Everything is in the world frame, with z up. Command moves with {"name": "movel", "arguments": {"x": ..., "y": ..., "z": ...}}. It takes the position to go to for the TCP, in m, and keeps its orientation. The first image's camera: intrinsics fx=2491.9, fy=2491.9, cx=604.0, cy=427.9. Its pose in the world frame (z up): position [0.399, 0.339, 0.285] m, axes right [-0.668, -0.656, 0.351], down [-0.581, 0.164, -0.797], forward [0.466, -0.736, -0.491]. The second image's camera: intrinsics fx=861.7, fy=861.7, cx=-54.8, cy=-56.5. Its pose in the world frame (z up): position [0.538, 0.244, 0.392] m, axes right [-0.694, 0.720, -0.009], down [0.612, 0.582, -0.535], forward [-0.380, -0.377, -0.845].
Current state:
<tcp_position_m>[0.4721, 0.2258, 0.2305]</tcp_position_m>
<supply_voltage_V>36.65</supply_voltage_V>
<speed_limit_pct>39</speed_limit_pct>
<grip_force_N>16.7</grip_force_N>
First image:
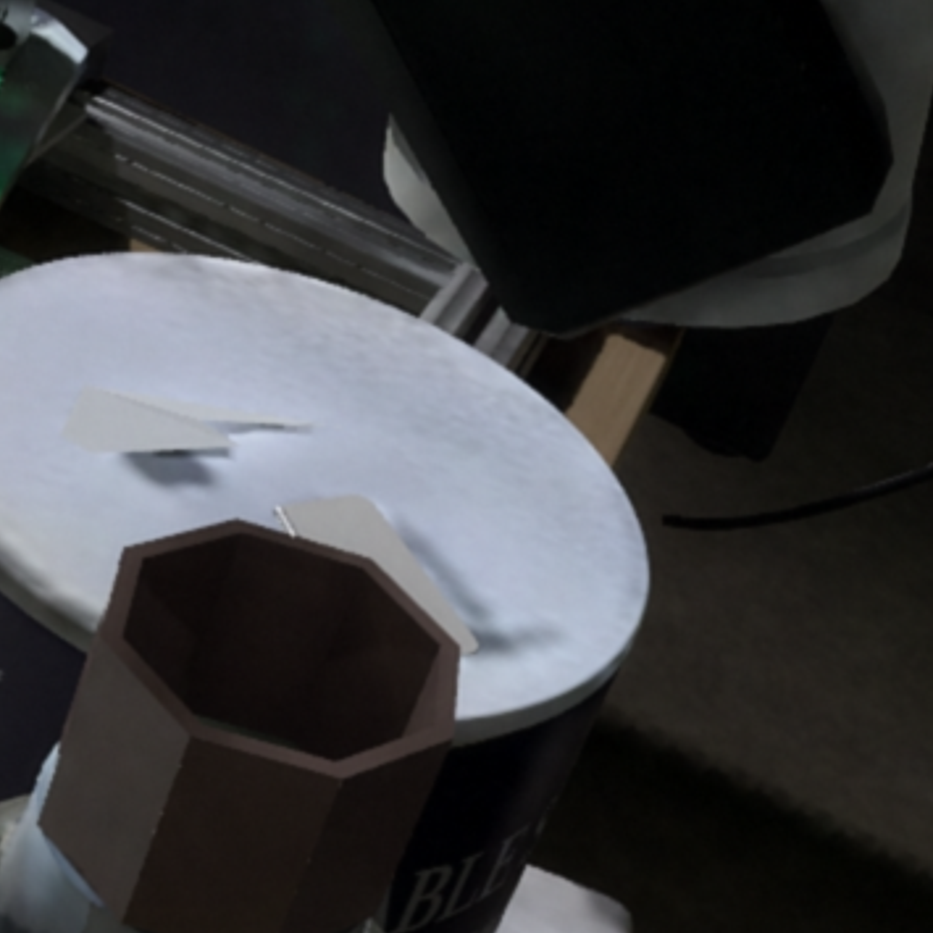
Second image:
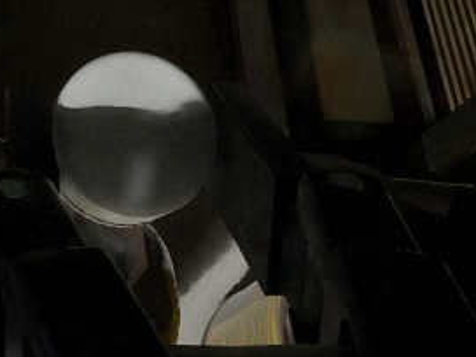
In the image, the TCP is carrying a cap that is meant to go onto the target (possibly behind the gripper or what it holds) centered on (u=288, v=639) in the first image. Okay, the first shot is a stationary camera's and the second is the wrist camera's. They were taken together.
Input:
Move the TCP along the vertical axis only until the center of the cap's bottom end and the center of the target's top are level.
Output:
{"name": "movel", "arguments": {"x": 0.4721, "y": 0.2258, "z": 0.1916}}
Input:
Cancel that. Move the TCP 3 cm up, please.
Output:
{"name": "movel", "arguments": {"x": 0.4721, "y": 0.2258, "z": 0.2605}}
